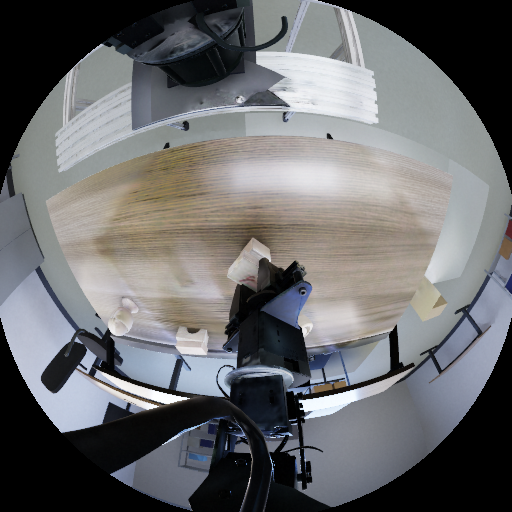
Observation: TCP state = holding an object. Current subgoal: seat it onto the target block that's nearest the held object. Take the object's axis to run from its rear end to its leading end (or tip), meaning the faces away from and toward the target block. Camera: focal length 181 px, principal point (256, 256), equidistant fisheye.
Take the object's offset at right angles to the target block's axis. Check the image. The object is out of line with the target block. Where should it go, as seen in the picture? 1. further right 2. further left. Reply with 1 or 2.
2

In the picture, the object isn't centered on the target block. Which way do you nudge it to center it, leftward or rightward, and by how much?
Leftward, 4.7 mm
